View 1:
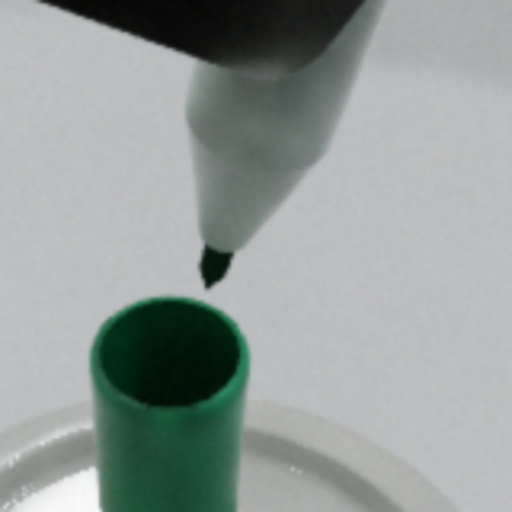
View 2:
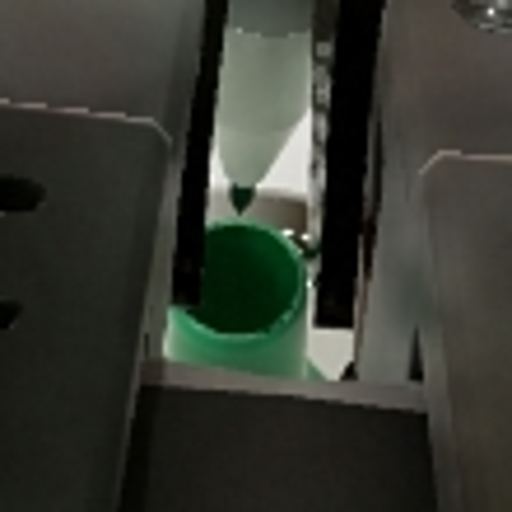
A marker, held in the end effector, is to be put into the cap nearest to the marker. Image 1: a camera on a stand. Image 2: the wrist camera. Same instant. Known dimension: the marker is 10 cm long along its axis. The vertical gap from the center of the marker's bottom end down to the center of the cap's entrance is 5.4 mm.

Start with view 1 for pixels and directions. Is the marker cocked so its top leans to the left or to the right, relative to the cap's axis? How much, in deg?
10 degrees right

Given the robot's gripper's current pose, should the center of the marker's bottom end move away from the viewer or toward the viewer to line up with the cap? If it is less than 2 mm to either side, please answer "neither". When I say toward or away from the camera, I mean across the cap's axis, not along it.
neither

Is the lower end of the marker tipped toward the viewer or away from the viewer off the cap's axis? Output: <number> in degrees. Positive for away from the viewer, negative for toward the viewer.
2

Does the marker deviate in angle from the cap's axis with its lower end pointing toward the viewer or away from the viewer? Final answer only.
Away

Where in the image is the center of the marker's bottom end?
(206, 291)

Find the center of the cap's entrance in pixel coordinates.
(169, 352)

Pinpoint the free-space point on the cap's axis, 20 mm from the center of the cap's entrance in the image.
(173, 101)

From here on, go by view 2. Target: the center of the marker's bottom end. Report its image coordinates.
(239, 215)

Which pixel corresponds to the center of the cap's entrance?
(236, 279)

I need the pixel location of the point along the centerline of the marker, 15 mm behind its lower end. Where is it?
(256, 79)

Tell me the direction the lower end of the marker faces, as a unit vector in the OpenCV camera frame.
[-0.07, 0.67, 0.74]

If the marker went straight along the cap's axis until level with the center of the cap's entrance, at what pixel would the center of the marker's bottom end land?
(239, 252)

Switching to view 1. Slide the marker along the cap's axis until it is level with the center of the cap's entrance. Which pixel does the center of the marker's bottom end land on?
(203, 348)
